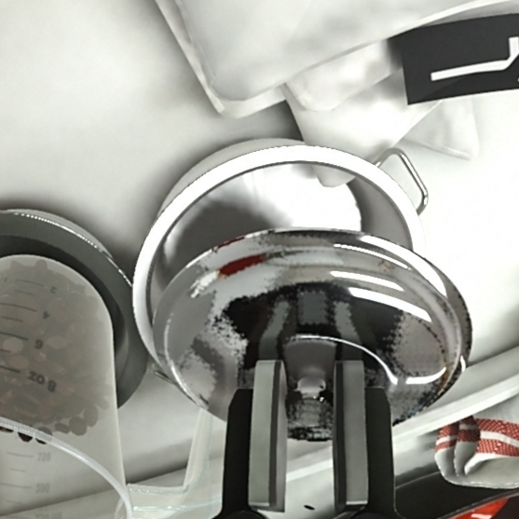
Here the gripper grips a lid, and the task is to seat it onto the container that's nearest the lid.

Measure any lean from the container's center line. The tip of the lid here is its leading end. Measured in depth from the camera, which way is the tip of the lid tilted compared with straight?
Toward the camera
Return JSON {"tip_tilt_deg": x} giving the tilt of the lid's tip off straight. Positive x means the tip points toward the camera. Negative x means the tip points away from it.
{"tip_tilt_deg": 2}
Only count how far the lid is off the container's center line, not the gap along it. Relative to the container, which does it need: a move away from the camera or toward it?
toward
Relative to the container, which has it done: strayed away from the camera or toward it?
away
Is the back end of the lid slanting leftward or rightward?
It slants leftward.
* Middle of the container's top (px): (289, 298)
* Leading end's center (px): (312, 360)
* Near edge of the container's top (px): (227, 160)
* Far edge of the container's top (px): (329, 387)
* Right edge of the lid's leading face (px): (472, 333)
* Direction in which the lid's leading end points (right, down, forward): [0.03, -0.76, 0.65]
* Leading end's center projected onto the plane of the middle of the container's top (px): (293, 319)
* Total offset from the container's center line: 9.1 mm
